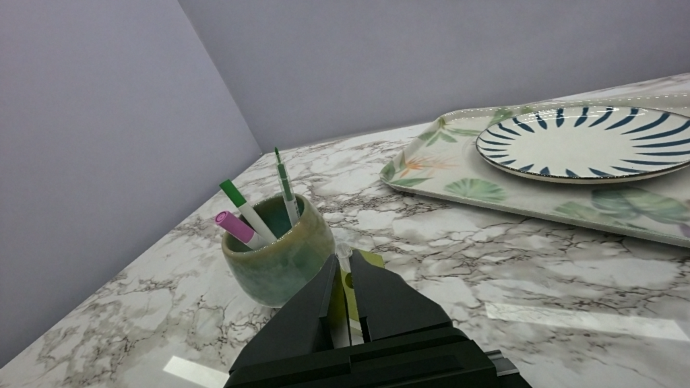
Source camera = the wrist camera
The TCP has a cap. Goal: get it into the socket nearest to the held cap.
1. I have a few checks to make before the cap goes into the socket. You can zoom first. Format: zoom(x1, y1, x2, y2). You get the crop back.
zoom(300, 200, 400, 300)
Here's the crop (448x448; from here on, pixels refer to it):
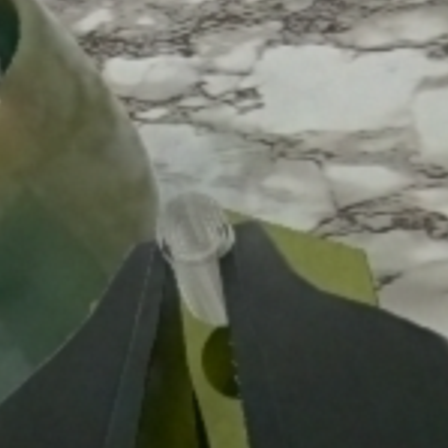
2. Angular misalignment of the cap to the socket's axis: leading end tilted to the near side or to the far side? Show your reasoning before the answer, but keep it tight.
If it were straight, the cap would be seen about 24° from end-on
It's seen about 11° from end-on
Its back end leans 24 - 11 = 13° to the near side, so its leading end points to the far side
Answer: Far side
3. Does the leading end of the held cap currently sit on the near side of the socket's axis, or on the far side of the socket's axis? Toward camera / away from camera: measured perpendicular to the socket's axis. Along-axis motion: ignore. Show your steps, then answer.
Leading end at [218, 290], socket at [240, 357]
Gap along the axis ≈ 24.8 mm
Pushed straight in, it lands at [236, 348]
Its miss has a component of 9.8 px to the far side
Scale that way ≈ 5.75 px/mm
Offset = 9.8 / 5.75 = 1.7 mm
Answer: Far side
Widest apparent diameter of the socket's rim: 81 px
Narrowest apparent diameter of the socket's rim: 78 px
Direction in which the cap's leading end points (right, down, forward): [0.09, 0.47, 0.88]
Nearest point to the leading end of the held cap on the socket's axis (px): [223, 300]
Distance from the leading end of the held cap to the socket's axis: 1.7 mm
